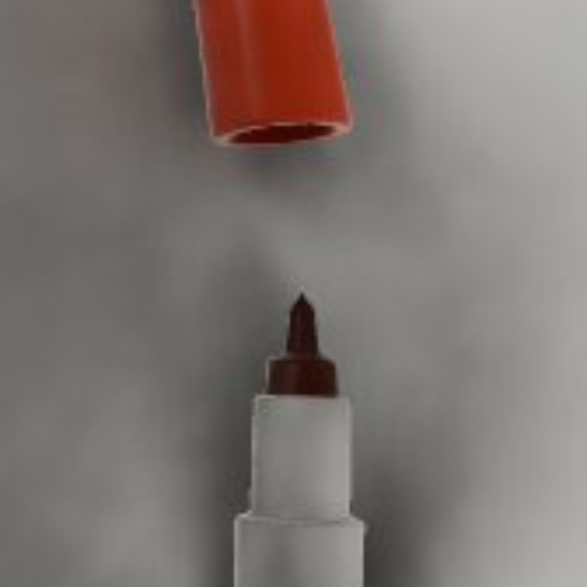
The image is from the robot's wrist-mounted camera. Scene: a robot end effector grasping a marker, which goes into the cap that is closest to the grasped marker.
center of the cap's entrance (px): [282, 134]
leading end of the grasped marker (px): [302, 292]
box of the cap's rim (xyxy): [230, 124, 333, 144]
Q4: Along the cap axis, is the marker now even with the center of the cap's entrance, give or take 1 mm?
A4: no
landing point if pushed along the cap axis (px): [279, 132]
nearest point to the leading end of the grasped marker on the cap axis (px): [304, 293]
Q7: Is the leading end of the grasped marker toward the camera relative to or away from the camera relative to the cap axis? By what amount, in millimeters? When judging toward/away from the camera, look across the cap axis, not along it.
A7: Unclear from this view: somewhere between 4.0 mm toward and 7.0 mm away. I'd look again from closer, or from another side.
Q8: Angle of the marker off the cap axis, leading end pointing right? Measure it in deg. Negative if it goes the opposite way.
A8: 7
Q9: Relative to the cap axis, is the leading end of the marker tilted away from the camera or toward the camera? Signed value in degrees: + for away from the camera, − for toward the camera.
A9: 2
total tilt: 7 degrees
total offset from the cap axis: 1.8 mm
